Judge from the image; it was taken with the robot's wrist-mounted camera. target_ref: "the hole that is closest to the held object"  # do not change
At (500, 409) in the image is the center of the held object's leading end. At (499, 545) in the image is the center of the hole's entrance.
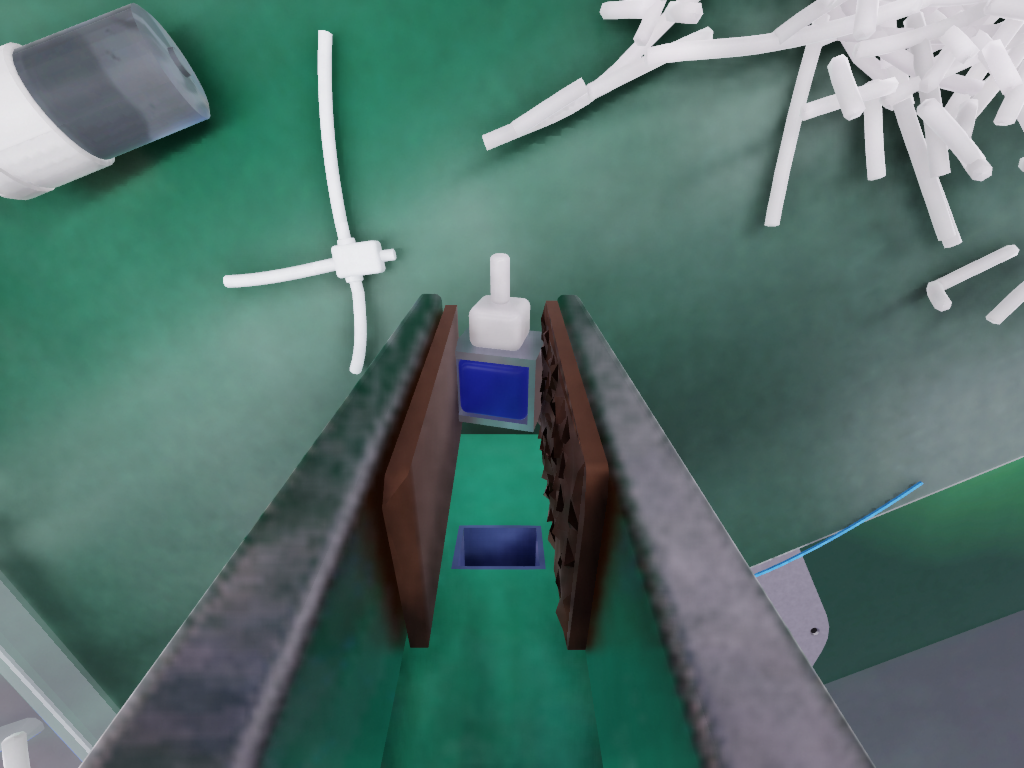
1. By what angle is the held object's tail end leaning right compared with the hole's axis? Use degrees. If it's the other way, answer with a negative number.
-0.3
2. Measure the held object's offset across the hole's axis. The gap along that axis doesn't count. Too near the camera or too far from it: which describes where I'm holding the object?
Too far from it.
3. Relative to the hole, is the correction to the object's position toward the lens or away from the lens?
Toward the lens
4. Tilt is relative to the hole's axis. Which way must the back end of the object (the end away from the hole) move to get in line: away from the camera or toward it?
Away from the camera
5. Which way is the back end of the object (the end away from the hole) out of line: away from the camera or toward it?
Toward it
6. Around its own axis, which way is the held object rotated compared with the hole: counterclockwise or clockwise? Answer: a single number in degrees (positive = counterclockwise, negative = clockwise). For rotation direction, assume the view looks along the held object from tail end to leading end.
-14.0
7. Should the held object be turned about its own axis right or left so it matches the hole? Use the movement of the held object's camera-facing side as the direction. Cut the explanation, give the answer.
Right
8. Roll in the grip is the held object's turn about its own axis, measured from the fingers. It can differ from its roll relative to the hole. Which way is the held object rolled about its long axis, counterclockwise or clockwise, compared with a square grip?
Clockwise
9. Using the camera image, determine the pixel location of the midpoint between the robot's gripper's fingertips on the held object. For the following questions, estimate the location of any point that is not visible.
(499, 364)
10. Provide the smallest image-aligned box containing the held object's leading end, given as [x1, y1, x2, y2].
[452, 388, 545, 432]
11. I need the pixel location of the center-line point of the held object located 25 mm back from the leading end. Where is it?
(500, 279)
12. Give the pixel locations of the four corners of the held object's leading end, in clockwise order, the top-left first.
(473, 388), (545, 398), (533, 432), (452, 420)
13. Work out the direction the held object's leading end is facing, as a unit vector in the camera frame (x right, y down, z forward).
[-0.01, 0.88, 0.48]
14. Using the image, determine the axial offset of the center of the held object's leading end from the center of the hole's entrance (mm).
28.7 mm
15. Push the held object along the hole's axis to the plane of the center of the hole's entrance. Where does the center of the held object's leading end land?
(501, 540)
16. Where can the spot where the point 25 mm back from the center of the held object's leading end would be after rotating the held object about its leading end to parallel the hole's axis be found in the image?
(500, 273)
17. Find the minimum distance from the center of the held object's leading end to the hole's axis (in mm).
1.8 mm
